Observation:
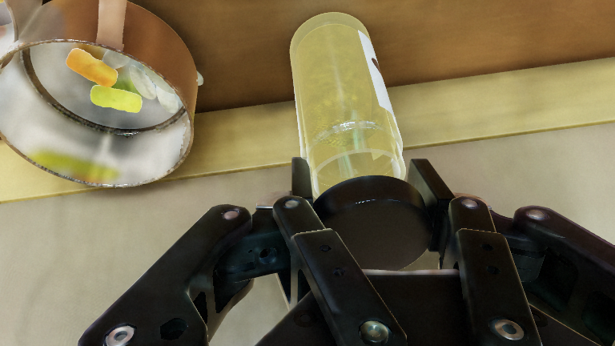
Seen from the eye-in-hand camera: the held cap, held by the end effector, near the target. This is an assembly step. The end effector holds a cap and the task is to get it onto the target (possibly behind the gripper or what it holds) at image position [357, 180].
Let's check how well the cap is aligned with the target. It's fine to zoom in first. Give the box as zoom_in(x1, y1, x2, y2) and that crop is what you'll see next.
zoom_in(250, 100, 460, 310)
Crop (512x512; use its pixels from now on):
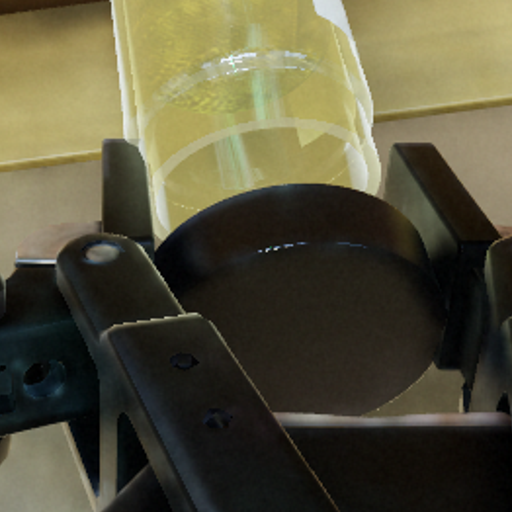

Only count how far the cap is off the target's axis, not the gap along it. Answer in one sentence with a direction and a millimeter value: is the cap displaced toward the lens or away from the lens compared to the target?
It is displaced 3 mm away from the lens.

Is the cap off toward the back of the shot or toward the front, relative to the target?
Toward the back

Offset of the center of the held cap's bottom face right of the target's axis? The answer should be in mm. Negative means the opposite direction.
0

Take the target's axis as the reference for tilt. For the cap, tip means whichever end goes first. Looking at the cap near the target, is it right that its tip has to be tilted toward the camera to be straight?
Yes

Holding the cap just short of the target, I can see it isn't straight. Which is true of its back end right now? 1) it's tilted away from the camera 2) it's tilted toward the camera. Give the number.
2
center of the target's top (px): (261, 195)
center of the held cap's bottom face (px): (282, 287)
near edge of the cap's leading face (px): (261, 186)
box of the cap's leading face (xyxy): [140, 182, 426, 374]
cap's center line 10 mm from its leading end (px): (294, 339)
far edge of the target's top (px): (274, 256)
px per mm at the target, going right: 6.3
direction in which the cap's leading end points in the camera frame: [-0.06, -0.67, 0.74]
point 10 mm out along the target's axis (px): (272, 247)
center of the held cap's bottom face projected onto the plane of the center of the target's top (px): (265, 205)
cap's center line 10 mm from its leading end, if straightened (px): (295, 346)
